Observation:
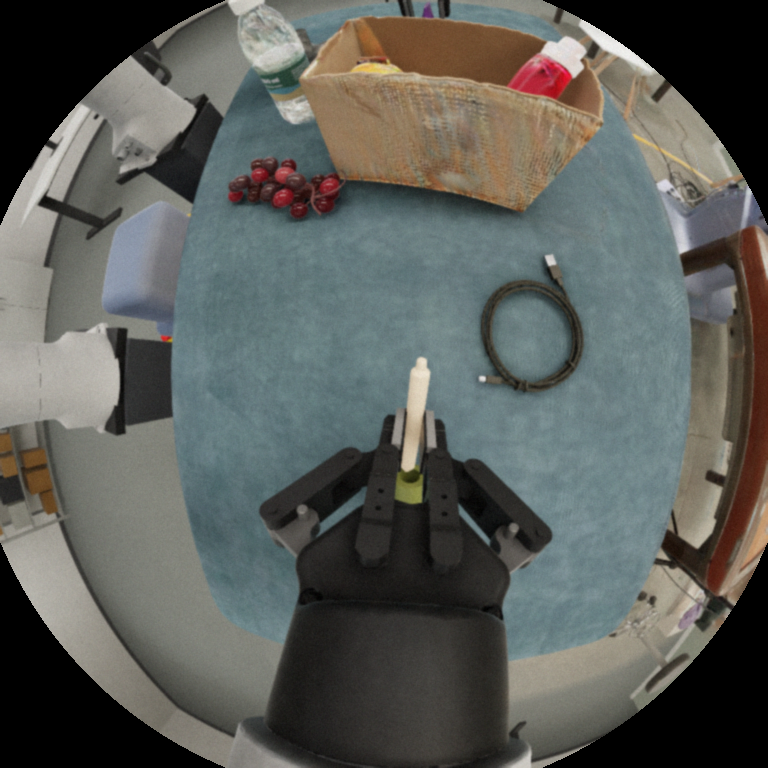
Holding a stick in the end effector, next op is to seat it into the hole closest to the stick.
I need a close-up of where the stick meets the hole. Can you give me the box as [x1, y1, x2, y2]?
[350, 400, 450, 500]
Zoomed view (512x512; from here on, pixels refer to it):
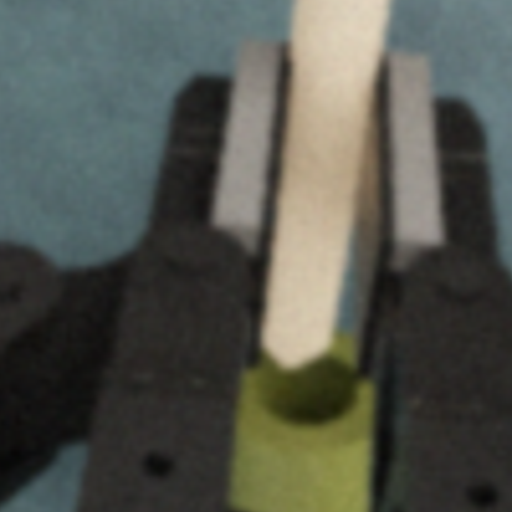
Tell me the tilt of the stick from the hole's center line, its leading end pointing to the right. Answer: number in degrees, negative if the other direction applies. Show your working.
Leading end at [290, 359]
50 mm back along its center line: [325, 125]
If it were straight, that would be at [296, 93]
The difference has a component of 29.5 px to the right
At about 7.82 px/mm, that's 29.5 / 7.82 = 3.8 mm
Its back end leans asin(3.8 / 50) = 4° that way, so its leading end points to the left
So: -4
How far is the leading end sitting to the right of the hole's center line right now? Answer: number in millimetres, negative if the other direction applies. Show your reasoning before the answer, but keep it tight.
Leading end at [290, 359], hole at [308, 387]
Gap along the axis ≈ 2.1 mm
Pushed straight in, it lands at [289, 368]
Its miss has a component of 18.8 px to the left
Scale that way ≈ 6.66 px/mm
Offset = 18.8 / 6.66 = 2.8 mm
So: -2.8
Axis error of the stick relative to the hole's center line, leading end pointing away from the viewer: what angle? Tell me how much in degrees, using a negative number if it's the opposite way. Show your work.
If it were straight, the stick would be seen about 43° from end-on
It's seen about 37° from end-on
Its back end leans 43 - 37 = 6° toward the viewer, so its leading end points away from the viewer
So: 6
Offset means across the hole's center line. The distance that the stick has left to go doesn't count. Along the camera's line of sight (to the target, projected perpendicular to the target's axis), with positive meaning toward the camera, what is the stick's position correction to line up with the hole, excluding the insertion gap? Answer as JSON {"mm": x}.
{"mm": 3.7}
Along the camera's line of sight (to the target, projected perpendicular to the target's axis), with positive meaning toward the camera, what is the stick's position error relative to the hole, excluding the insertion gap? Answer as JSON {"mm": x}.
{"mm": -3.7}
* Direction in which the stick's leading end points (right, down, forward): [-0.03, 0.80, 0.60]
